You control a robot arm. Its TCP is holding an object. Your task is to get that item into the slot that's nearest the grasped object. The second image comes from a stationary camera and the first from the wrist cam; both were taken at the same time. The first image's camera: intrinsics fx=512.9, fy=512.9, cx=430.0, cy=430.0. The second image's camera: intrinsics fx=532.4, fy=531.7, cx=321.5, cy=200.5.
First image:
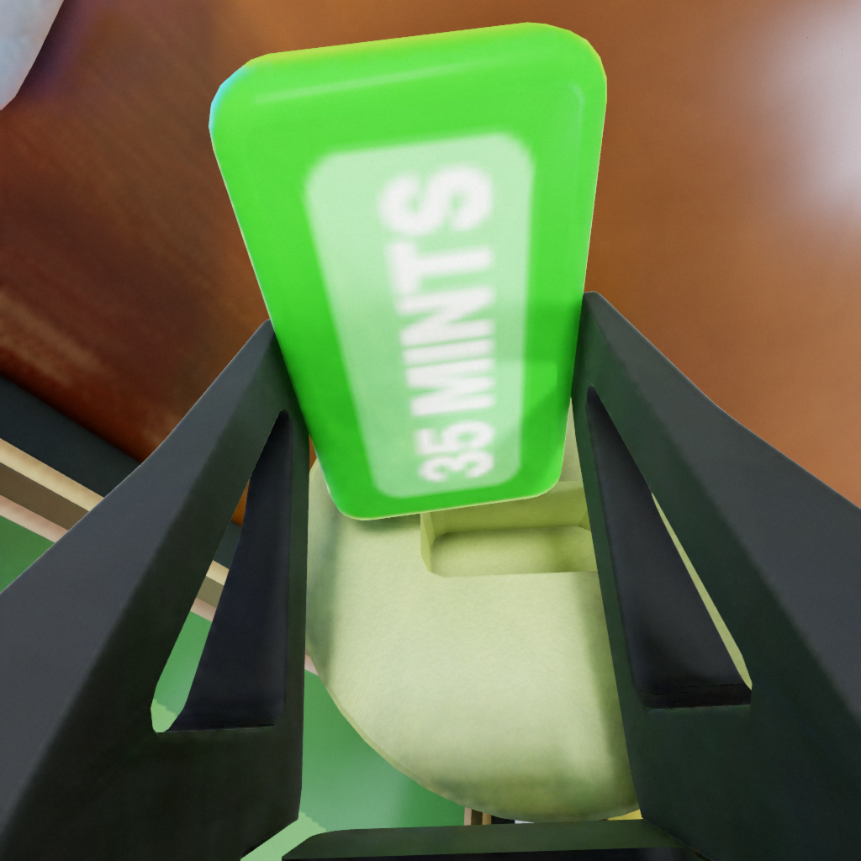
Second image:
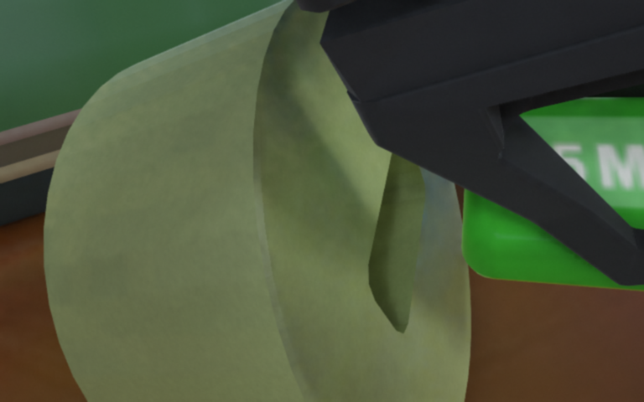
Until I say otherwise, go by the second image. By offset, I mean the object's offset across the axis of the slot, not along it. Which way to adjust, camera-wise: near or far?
Near.
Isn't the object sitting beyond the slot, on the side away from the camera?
Yes
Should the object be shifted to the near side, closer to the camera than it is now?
Yes
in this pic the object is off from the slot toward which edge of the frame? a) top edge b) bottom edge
a
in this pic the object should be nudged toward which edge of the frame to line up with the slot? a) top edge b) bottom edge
b
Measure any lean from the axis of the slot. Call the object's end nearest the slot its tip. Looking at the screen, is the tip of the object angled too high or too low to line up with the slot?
Too high
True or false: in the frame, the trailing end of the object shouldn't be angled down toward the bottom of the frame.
True
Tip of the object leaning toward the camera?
Yes
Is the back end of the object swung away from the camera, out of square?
Yes
